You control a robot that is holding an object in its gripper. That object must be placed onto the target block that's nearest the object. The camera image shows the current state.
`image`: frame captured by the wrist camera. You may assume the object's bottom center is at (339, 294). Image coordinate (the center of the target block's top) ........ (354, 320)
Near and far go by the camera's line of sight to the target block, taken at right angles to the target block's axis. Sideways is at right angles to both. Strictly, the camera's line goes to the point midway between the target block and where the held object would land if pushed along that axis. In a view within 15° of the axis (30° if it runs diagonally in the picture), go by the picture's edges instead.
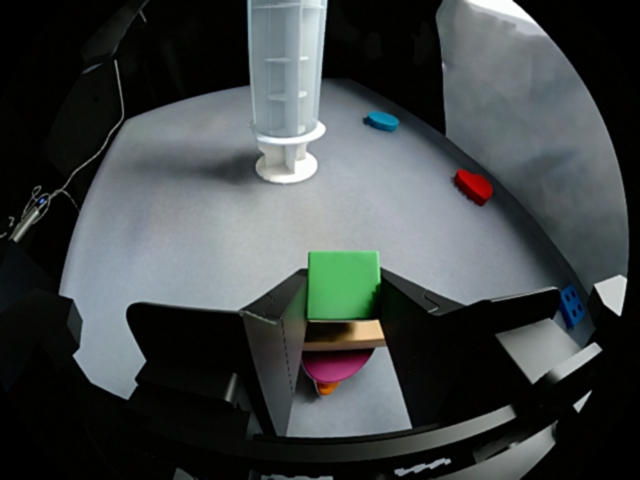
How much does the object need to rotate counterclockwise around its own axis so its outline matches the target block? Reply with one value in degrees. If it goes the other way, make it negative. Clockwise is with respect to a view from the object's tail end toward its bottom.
+2
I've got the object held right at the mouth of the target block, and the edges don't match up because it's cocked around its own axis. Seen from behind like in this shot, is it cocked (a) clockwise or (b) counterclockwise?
a
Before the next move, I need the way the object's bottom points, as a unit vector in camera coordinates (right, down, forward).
[0.02, 0.36, 0.93]
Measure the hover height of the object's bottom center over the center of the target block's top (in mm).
9.0
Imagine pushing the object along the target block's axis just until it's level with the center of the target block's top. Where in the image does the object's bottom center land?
(337, 301)
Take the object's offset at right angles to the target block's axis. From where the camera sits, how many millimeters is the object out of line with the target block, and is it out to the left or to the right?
12.0 mm, to the left
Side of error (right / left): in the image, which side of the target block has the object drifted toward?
Left
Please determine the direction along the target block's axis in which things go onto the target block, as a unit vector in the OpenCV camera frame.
[-0.07, 0.62, 0.78]
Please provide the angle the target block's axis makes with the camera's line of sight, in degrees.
22
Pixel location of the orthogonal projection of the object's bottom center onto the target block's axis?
(357, 314)
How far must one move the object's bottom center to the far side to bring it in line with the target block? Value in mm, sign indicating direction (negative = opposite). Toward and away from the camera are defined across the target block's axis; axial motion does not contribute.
-6.4
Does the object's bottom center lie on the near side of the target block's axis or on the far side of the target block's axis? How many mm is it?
6.4 mm to the far side
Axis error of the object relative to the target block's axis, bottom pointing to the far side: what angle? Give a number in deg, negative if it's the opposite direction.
+18
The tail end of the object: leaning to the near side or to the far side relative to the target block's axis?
Near side
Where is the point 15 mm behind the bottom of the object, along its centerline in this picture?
(342, 289)
